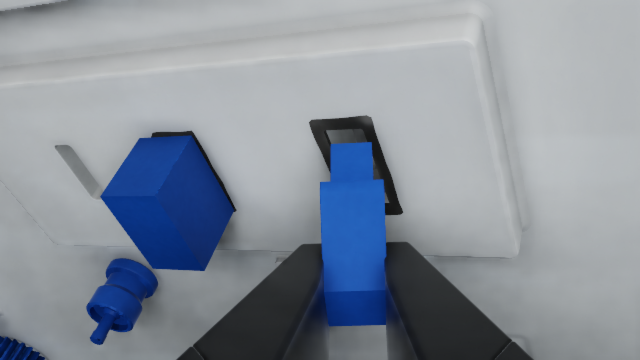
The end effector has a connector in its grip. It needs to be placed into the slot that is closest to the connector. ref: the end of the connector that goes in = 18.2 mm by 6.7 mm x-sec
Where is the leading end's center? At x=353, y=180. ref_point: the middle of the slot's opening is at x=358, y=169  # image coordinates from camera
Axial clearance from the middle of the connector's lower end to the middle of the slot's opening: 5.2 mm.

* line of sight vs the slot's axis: 48.1 degrees
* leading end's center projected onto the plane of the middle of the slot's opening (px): x=360, y=159
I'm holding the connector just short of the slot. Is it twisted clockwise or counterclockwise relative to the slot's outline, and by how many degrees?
Clockwise, 14.5 degrees.
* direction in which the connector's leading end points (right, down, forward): [0.01, -0.74, 0.67]
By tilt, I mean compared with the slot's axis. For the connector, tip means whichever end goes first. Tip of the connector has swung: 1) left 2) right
1
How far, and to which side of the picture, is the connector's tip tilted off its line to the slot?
15.6° to the left
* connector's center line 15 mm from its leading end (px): x=355, y=250
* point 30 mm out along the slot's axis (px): x=308, y=306
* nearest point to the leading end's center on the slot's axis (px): x=350, y=190
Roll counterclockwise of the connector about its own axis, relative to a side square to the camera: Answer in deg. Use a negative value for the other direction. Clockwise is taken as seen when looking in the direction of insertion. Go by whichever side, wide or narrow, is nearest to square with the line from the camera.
+1.3
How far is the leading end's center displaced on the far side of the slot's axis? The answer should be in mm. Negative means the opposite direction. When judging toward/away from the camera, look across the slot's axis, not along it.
-2.7
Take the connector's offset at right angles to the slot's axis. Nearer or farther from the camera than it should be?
nearer
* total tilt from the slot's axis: 15.9 degrees
